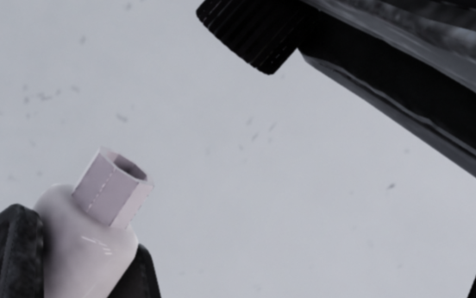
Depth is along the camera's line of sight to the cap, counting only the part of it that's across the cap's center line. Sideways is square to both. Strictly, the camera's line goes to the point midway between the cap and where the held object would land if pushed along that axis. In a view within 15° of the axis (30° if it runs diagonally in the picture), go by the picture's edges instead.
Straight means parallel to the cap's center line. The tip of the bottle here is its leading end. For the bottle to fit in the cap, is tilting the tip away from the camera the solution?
No
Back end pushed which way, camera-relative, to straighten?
Away from the camera.
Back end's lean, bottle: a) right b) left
a
